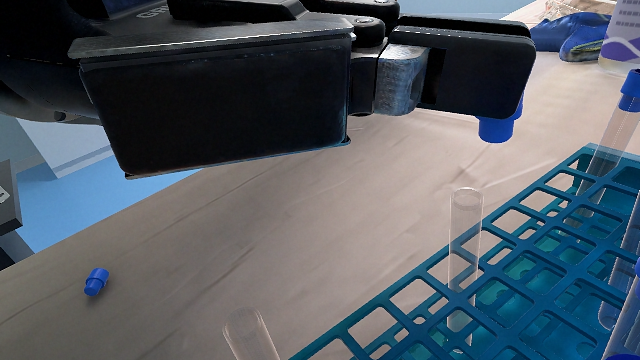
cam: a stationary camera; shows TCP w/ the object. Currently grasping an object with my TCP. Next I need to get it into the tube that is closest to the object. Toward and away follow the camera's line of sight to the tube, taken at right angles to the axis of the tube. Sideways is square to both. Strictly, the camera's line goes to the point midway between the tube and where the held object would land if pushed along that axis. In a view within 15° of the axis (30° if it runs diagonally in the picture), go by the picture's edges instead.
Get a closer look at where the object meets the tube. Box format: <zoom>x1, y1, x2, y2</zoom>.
<zoom>410, 90, 570, 250</zoom>
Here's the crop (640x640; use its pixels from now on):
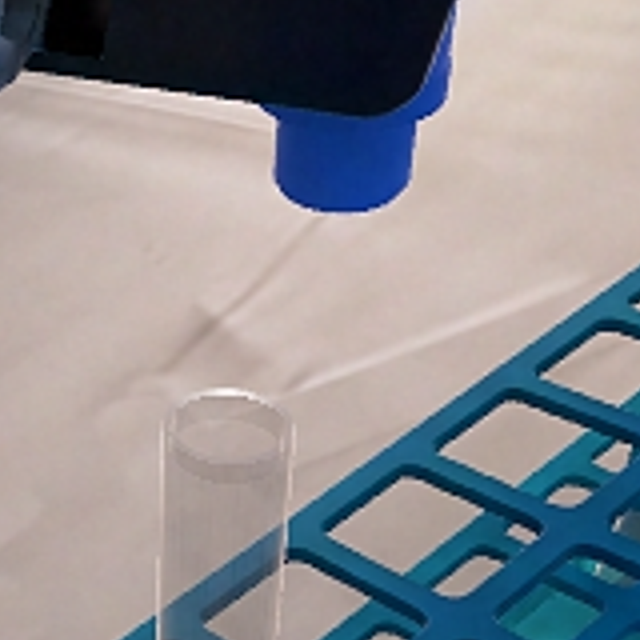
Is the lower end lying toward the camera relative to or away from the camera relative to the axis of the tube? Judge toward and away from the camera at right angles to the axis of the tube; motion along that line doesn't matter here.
Toward
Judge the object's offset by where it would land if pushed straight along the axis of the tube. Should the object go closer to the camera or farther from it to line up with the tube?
Farther
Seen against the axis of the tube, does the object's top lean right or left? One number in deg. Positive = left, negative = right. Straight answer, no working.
0
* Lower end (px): [339, 186]
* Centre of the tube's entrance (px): [227, 426]
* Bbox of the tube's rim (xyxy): [172, 395, 284, 458]
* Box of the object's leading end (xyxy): [272, 157, 409, 217]
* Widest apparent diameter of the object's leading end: 137 px
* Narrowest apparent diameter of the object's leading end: 60 px
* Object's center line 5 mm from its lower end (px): [344, 131]
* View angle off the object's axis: 61°
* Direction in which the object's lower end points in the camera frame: [0.18, 0.82, 0.55]
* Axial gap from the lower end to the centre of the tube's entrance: 26.8 mm
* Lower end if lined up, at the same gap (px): [239, 173]
